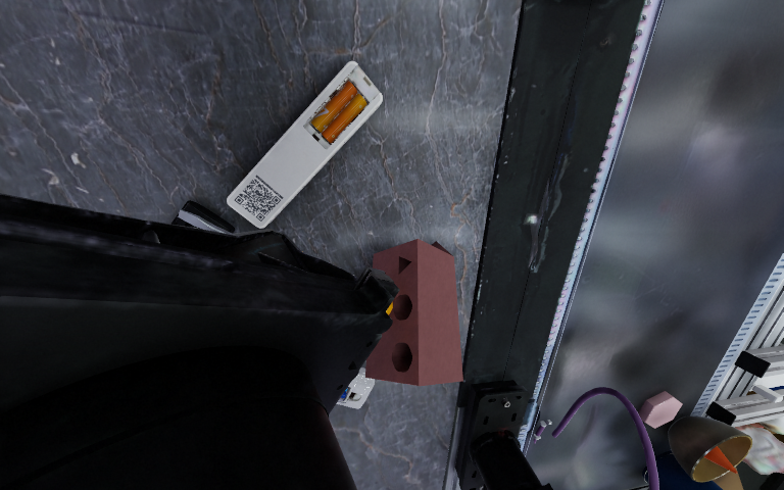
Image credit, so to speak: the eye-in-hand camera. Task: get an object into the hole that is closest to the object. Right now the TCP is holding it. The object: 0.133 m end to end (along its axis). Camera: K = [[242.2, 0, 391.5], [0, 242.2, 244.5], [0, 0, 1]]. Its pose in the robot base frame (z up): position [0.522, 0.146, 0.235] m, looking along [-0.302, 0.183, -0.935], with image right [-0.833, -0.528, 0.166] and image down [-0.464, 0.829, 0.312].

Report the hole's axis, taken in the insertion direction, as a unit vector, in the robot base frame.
[-0.92, 0.00, -0.39]
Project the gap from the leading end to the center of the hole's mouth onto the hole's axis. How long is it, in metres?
0.005 m
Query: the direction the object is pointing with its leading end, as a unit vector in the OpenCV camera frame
[0.81, 0.47, 0.36]
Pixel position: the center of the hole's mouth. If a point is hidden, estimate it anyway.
[402, 307]
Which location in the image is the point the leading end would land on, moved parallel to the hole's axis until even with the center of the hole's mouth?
[394, 310]
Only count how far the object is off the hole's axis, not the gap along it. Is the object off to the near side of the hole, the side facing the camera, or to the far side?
far
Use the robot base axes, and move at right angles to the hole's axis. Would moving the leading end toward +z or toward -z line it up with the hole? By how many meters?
+z, 0.004 m
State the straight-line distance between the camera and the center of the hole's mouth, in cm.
17.6 cm
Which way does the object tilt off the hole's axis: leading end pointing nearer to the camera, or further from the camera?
Nearer
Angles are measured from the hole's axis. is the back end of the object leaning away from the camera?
yes
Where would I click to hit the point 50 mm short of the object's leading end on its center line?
[326, 280]
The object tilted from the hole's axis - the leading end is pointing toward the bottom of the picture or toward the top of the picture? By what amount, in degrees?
Down, 11.9 degrees
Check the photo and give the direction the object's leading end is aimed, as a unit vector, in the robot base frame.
[-1.00, 0.03, -0.06]
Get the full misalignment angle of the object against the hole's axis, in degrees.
20.1 degrees
